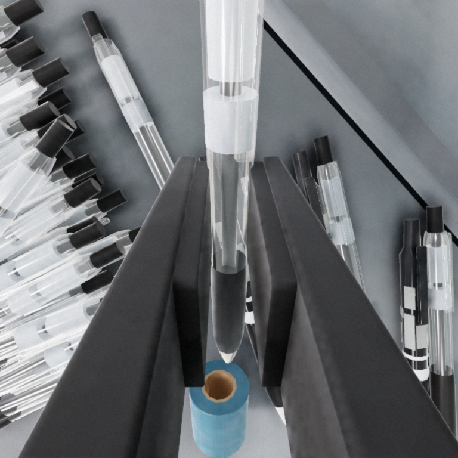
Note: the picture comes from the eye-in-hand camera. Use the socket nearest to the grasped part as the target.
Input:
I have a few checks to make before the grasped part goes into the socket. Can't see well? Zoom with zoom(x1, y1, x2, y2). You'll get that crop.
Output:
zoom(170, 260, 320, 410)
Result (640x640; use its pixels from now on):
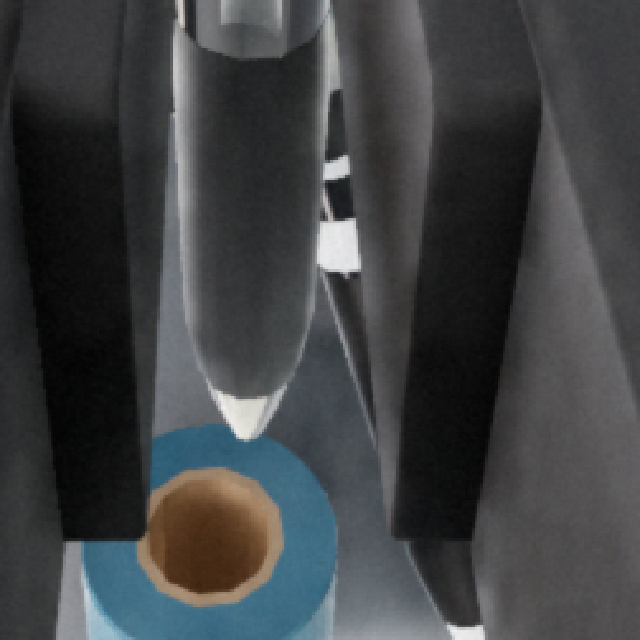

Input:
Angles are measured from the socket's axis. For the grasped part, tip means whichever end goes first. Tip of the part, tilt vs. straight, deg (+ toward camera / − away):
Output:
-10°

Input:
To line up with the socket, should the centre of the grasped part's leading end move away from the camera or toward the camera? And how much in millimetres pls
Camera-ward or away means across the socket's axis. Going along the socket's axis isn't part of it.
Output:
0 mm
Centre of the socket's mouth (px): (209, 533)
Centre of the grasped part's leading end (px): (247, 430)
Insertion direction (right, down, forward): [-0.01, 0.86, 0.51]
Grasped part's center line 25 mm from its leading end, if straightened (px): (249, 236)
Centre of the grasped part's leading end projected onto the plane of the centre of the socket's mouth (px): (246, 533)
